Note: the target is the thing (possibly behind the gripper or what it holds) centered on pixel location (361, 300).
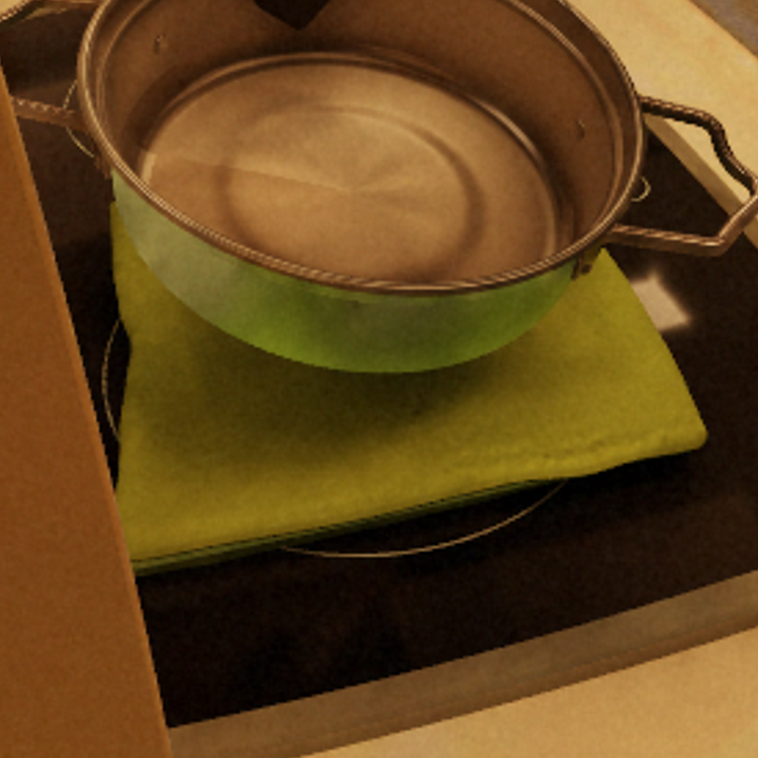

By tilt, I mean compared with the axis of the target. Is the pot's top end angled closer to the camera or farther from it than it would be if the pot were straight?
It's angled closer to the camera.

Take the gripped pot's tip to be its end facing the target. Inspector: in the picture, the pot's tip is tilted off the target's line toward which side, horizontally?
Left

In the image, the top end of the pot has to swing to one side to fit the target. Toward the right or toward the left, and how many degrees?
Toward the left, 10°

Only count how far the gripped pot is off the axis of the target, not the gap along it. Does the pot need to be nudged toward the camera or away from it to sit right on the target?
Toward it

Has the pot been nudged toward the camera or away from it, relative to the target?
Away from it

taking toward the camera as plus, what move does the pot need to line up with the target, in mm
+1.4 mm
